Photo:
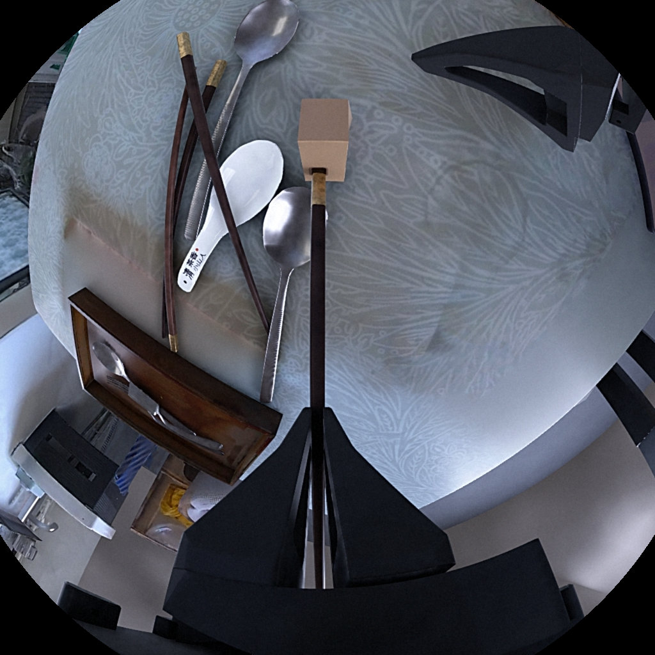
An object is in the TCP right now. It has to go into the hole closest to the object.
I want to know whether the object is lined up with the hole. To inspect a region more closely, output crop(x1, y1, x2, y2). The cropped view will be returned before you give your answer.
crop(280, 130, 380, 230)
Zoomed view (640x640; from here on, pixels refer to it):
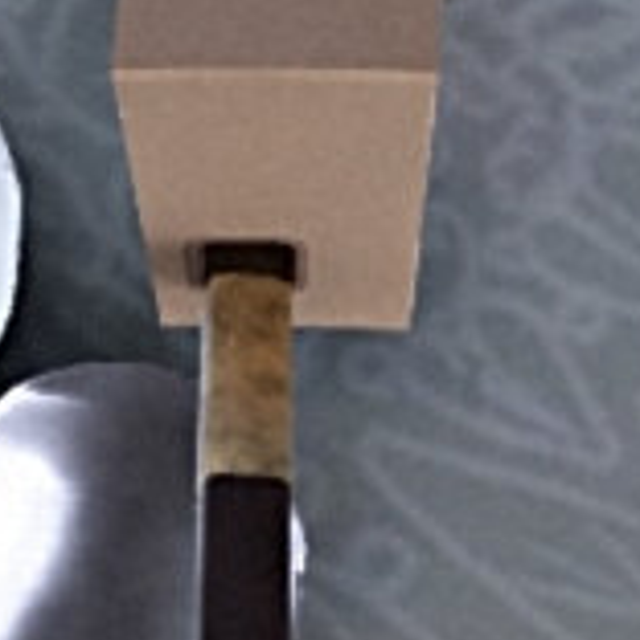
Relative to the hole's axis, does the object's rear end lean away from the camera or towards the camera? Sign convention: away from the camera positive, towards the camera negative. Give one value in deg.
-13
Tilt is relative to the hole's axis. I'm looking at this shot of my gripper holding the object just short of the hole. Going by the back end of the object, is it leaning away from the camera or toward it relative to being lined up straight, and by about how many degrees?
Toward the camera, 13°
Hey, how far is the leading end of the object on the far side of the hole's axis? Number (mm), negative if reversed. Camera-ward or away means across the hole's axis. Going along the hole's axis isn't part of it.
0.3
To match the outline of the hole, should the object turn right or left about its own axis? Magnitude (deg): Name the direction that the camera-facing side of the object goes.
left, 10°
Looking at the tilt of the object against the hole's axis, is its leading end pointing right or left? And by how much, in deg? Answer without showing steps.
left, 1°
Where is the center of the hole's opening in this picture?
(246, 265)
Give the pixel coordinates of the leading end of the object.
(247, 294)
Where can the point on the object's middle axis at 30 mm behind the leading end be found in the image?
(243, 583)
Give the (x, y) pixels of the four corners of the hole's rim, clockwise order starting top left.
(191, 241), (297, 242), (298, 289), (198, 288)
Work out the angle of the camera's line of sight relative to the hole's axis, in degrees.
61°
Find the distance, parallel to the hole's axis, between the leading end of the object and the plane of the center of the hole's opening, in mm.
2.7 mm
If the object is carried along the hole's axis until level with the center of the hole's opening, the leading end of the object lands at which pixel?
(248, 267)
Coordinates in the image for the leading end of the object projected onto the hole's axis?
(245, 293)
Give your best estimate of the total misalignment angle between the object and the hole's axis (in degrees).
14°
